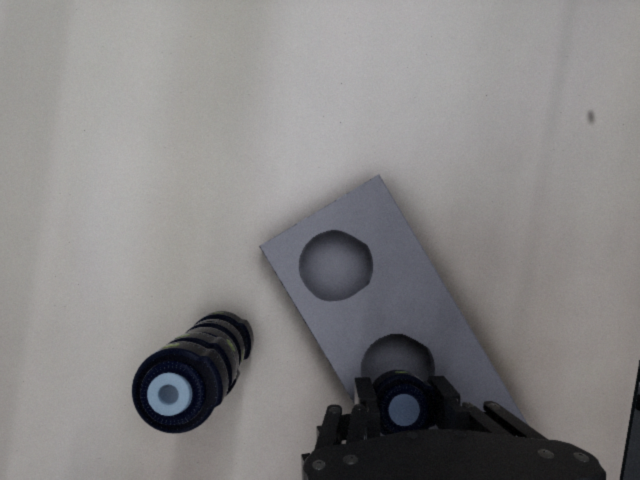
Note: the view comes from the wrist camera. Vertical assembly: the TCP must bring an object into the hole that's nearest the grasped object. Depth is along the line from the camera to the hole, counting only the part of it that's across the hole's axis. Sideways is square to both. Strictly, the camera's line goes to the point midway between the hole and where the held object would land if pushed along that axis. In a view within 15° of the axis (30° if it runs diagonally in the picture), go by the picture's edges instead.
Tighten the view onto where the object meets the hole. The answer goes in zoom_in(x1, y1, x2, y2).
zoom_in(260, 240, 500, 480)
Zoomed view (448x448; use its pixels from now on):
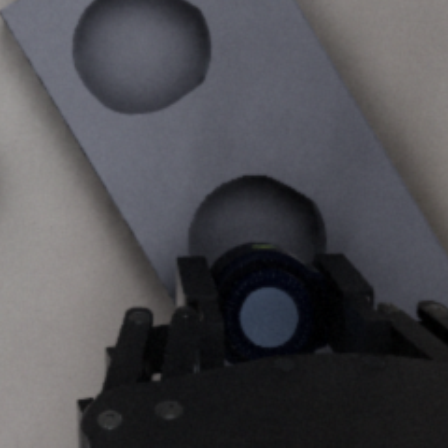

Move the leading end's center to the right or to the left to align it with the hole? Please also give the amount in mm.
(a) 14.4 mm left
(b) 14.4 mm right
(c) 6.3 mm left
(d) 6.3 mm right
d

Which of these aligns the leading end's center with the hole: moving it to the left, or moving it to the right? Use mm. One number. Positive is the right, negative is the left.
+6.3

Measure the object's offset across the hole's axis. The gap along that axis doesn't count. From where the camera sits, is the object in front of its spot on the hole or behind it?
behind
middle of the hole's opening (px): (257, 241)
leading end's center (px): (261, 300)
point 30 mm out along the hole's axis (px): (284, 287)
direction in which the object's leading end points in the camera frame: [-0.02, 0.07, 1.00]
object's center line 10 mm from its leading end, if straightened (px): (270, 317)
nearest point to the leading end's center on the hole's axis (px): (262, 250)
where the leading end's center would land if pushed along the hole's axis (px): (256, 289)
